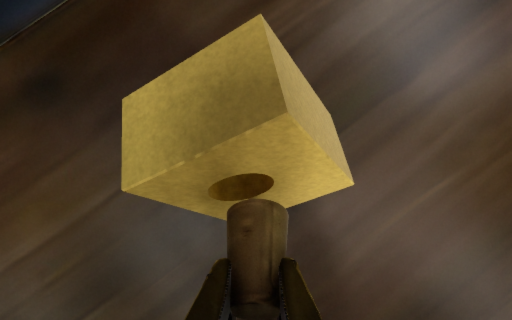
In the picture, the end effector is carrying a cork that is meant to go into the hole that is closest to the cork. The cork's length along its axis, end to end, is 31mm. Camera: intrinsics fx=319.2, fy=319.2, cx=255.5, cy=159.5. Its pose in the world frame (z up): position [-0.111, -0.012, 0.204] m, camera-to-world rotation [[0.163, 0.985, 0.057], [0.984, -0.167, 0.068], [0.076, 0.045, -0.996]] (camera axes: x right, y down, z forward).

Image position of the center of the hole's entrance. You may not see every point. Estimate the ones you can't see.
(241, 188)
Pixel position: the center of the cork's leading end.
(257, 215)
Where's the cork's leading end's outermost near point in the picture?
(256, 197)
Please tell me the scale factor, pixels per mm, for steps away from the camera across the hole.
1.1
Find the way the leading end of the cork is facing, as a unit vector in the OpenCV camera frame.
[0.02, -0.75, 0.66]
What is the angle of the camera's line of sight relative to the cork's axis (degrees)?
58
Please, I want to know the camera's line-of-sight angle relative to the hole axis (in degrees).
68
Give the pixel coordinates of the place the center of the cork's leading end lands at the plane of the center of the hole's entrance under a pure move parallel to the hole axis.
(252, 186)
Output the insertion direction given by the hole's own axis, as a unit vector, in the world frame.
[-0.87, 0.00, -0.50]
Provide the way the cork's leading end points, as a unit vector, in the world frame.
[-0.69, 0.19, -0.69]
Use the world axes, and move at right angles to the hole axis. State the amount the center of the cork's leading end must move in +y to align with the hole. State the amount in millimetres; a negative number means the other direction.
-4
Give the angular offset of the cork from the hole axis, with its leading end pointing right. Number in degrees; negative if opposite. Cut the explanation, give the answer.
+11
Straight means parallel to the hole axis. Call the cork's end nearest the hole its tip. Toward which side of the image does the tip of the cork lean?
Right
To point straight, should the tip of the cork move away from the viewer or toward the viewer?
toward
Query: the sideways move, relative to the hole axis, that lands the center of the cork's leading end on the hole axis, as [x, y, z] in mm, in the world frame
[-0.1, -3.9, 0.1]
